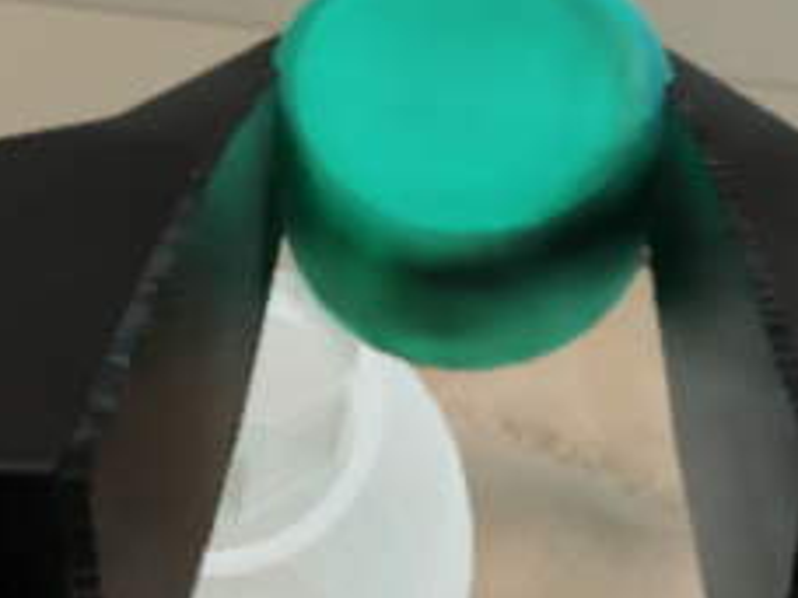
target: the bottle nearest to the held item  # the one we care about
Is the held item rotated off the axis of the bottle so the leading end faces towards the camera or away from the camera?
Away
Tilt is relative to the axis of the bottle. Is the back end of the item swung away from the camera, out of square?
No
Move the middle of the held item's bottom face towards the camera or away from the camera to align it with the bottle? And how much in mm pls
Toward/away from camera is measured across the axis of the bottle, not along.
Towards, 6.9 mm
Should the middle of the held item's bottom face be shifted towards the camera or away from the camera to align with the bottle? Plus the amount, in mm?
Towards, 6.9 mm
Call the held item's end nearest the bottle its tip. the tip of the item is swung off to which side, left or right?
right
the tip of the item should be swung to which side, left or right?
left
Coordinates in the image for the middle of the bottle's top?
(228, 323)
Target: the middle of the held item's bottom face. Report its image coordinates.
(469, 197)
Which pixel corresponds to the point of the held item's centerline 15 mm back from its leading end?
(473, 96)
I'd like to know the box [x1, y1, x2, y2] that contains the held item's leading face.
[283, 52, 650, 372]
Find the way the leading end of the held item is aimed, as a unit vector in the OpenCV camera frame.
[-0.07, 0.60, 0.79]
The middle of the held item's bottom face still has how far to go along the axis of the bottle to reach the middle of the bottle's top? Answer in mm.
16.1 mm
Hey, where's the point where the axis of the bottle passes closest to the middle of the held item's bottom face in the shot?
(238, 222)
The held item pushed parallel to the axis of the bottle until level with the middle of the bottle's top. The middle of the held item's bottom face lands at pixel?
(436, 294)
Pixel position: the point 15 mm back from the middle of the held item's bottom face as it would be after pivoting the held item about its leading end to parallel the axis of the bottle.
(508, 84)
